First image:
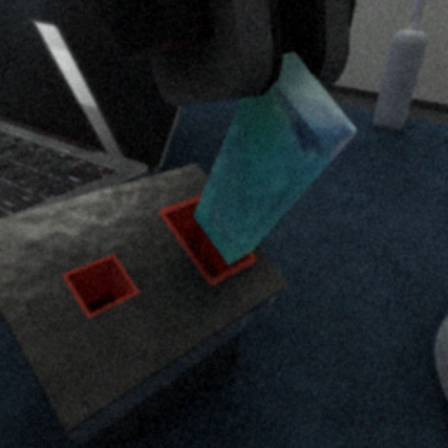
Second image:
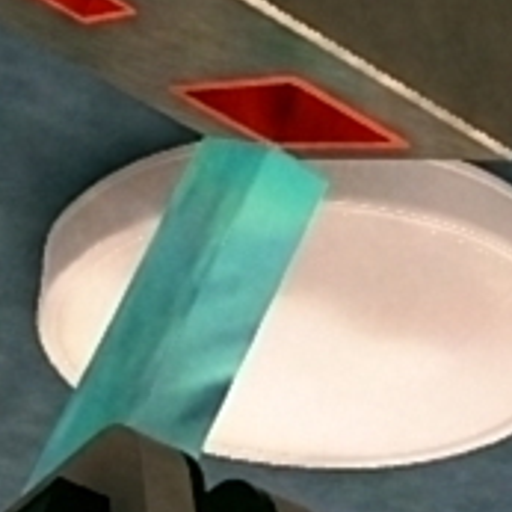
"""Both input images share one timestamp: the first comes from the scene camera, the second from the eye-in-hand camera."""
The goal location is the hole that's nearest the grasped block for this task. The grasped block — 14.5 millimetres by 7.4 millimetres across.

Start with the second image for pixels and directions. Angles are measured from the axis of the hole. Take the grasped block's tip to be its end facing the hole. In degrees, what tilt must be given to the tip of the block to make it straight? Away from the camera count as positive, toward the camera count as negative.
+3°
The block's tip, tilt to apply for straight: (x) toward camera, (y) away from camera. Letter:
y
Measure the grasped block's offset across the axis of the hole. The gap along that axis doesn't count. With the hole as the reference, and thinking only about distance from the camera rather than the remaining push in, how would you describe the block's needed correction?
Closer to the camera
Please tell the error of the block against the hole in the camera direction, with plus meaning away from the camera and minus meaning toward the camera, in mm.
+2.8 mm
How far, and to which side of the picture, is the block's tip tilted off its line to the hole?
6° to the right
